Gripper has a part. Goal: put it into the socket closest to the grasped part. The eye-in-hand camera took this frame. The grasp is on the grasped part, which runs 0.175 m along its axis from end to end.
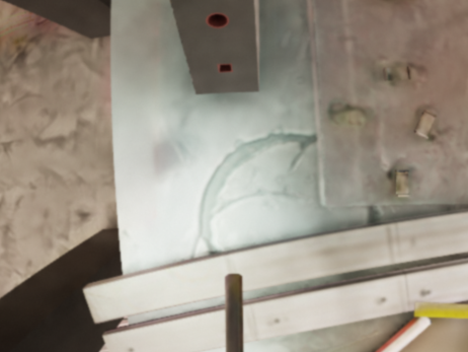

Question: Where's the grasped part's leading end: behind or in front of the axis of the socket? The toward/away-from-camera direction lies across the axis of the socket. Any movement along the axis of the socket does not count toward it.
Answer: behind
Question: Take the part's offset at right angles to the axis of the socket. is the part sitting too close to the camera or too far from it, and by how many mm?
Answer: too far from the camera, 2.9 mm
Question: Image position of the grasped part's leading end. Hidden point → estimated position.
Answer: (233, 274)
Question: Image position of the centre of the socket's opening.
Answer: (217, 20)
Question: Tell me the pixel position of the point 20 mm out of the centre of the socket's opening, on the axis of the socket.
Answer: (215, 54)
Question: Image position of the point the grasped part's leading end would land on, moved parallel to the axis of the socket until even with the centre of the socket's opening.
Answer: (237, 25)
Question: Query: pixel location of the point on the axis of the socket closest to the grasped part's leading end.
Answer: (208, 273)
